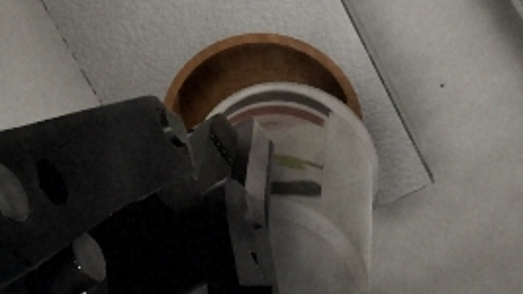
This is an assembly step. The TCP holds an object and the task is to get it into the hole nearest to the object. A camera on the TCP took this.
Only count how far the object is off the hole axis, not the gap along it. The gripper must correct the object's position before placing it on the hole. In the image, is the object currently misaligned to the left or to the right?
To the right
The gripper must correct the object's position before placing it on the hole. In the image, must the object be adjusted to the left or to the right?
To the left
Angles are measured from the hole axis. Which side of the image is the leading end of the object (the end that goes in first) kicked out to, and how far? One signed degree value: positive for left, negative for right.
-5°
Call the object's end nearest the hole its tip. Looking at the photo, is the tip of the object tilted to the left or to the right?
To the right.
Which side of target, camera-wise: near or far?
Far.
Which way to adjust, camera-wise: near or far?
Near.
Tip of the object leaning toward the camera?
Yes
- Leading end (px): (284, 167)
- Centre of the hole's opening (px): (261, 130)
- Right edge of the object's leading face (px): (378, 173)
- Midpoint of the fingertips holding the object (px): (280, 243)
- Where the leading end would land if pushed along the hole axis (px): (284, 151)
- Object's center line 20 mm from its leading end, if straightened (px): (284, 205)
